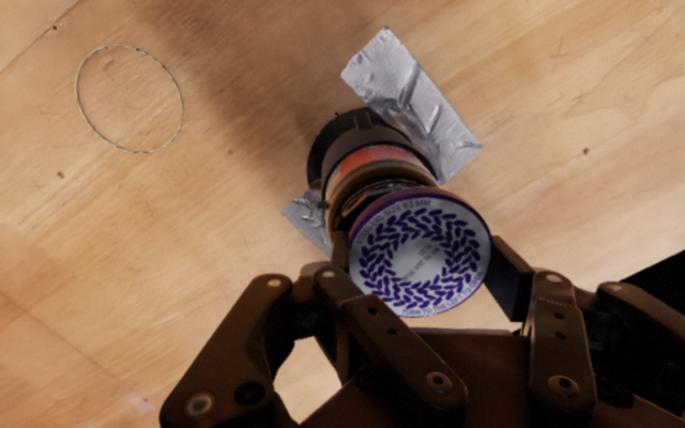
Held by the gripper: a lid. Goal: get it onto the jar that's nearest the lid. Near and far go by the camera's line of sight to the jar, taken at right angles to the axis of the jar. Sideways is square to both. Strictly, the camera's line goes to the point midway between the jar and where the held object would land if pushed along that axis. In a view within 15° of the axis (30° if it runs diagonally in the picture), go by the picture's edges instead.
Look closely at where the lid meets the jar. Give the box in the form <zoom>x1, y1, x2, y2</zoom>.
<zoom>270, 100, 570, 400</zoom>
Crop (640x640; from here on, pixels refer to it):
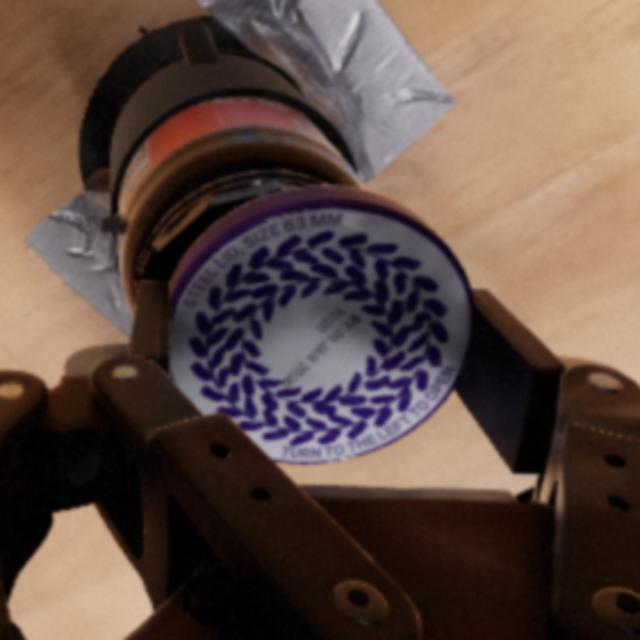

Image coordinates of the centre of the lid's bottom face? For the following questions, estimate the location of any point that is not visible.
(309, 321)

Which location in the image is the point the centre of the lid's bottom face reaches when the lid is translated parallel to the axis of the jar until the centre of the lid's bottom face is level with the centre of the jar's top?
(304, 310)

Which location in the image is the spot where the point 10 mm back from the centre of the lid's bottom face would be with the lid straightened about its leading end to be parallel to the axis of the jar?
(319, 344)

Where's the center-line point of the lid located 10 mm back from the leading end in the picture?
(318, 347)

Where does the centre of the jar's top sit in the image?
(268, 313)

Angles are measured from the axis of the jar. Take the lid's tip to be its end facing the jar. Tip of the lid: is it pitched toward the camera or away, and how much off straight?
Toward, 2°

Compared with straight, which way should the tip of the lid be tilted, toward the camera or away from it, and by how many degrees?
Away from the camera, 2°

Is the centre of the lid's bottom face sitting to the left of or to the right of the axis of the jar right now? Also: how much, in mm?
right, 7.8 mm

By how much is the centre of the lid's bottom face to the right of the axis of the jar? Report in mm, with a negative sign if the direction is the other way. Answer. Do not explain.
+7.8

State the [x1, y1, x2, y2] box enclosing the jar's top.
[139, 190, 397, 420]

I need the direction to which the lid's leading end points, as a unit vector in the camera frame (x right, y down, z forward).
[0.01, -0.44, 0.90]
